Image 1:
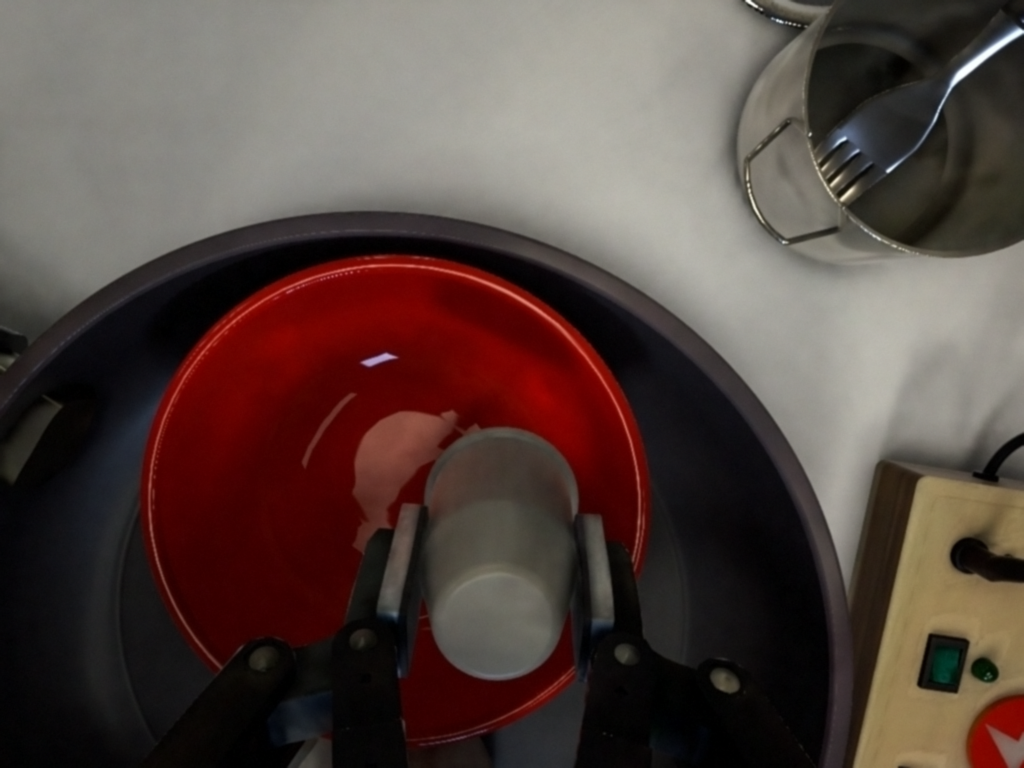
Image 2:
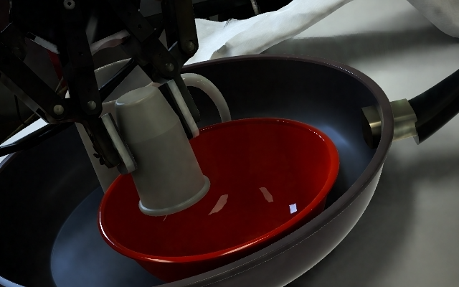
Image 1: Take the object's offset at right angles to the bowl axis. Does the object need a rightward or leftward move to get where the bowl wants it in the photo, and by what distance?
Leftward, 30.6 mm

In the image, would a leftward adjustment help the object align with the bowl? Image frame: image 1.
Yes

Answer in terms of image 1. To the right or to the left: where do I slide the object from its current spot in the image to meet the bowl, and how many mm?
To the left, 30.6 mm

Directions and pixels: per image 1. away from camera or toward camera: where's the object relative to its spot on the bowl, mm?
toward camera, 14.8 mm

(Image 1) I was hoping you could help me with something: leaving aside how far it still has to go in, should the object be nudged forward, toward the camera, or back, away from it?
back

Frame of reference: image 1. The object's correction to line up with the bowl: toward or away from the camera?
Away

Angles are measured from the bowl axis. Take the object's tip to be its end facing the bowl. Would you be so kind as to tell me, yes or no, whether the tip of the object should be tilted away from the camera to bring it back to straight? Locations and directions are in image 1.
Yes

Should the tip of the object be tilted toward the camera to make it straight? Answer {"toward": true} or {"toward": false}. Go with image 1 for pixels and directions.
{"toward": false}
